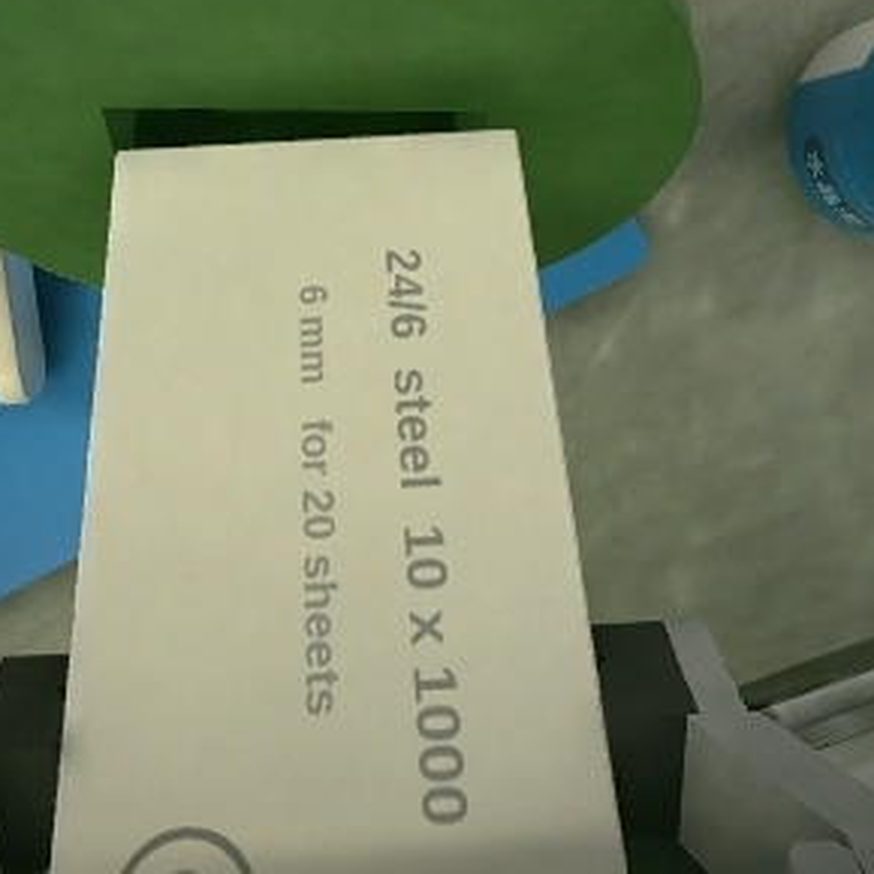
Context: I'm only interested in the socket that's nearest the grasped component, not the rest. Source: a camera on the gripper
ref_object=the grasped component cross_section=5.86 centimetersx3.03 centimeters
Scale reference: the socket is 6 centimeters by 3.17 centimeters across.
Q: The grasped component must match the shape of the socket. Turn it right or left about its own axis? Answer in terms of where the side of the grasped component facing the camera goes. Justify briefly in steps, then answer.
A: Across its leading end, its midline runs from (137, 208) to (507, 187)
Matched to the socket, that would run from (134, 198) to (505, 197)
So it's rolled about 5° left
Final answer: right
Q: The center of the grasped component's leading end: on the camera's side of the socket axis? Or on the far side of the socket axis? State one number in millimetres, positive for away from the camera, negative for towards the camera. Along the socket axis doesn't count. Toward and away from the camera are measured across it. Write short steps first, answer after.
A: Leading end at (322, 198), socket at (297, 163)
Gap along the axis ≈ 10.6 mm
Pushed straight in, it lands at (322, 141)
Its miss has a component of 22.2 px towards the camera
Scale that way ≈ 3.22 px/mm
Offset = 22.2 / 3.22 = 6.9 mm
Final answer: -6.9
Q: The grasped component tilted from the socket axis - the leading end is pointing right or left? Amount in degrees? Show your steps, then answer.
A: Leading end at (322, 198)
50 mm back along its center line: (332, 503)
If it were straight, that would be at (326, 513)
The difference has a component of 5.4 px right
At about 7.35 px/mm, that's 5.4 / 7.35 = 0.7 mm
Its back end leans asin(0.7 / 50) = 1° that way, so its leading end points left
Final answer: left, 1°
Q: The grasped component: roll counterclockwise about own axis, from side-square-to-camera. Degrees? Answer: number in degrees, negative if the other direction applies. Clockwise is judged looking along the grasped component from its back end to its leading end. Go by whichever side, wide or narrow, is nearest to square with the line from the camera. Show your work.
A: Across its leading end, its midline runs from (137, 208) to (507, 187)
Square to the camera, that would run from (135, 203) to (507, 192)
So it's rolled about 3° counterclockwise
Final answer: +3
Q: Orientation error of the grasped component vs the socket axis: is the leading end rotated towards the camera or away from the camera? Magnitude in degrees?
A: away, 6°
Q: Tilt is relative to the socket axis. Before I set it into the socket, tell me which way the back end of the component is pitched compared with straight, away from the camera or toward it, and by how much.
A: Toward the camera by 6°
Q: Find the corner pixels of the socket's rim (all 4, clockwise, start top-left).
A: (101, 107), (489, 112), (461, 210), (129, 207)
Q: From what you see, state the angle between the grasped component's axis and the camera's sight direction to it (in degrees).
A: 55°
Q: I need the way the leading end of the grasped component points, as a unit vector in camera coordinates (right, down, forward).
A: [-0.05, -0.85, 0.52]
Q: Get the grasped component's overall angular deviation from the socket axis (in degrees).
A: 6°
